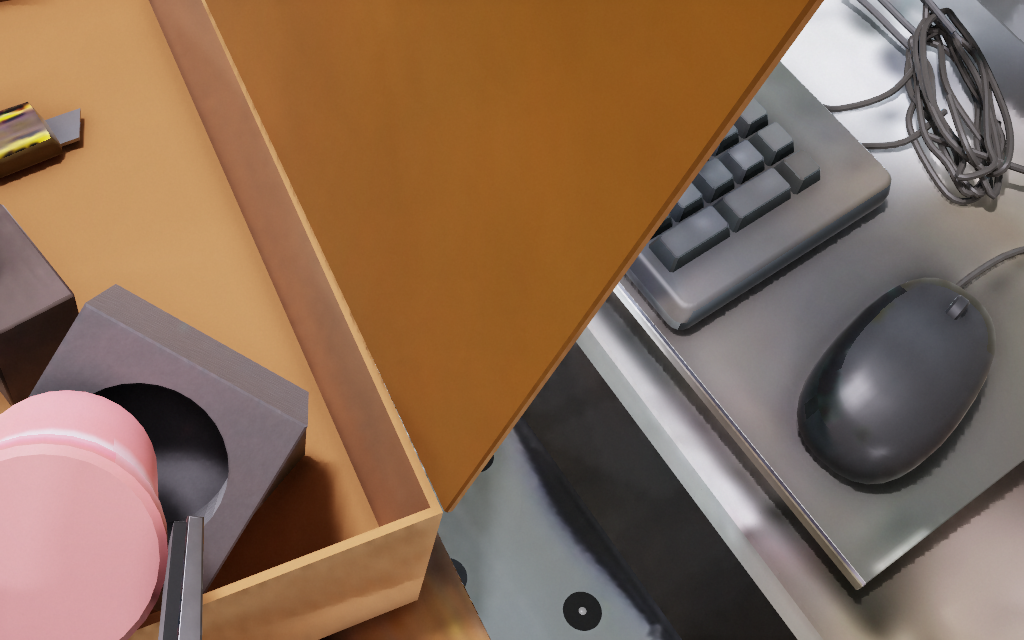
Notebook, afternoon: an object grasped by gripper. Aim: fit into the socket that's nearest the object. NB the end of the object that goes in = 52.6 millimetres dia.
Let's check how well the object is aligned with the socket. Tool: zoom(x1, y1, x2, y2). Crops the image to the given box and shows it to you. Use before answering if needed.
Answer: zoom(0, 240, 400, 640)
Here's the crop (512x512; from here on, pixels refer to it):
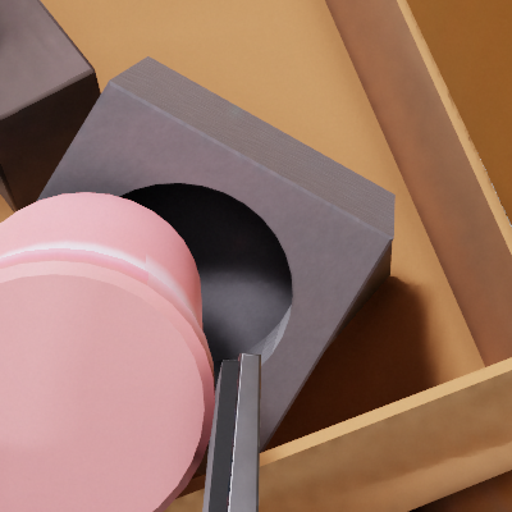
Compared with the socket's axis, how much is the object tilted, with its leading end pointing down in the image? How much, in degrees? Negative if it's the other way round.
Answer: -1.1
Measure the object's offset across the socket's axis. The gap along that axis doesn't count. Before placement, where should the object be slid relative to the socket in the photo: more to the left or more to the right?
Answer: It should be slid more to the right.
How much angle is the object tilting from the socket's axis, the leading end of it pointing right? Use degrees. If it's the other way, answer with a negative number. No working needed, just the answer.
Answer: -7.2
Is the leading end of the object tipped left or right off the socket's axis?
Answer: Left
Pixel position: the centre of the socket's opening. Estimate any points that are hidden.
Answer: [176, 293]
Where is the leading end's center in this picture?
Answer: [84, 300]
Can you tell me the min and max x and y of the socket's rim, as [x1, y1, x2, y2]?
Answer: [58, 183, 291, 400]
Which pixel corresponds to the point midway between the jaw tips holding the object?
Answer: [58, 370]
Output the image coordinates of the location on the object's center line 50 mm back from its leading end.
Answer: [63, 373]
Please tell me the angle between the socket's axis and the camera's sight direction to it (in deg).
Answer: 17.8 degrees
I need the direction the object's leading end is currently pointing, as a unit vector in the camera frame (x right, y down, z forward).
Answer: [-0.30, -0.16, 0.94]
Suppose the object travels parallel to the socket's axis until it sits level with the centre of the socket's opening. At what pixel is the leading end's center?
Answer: [88, 295]
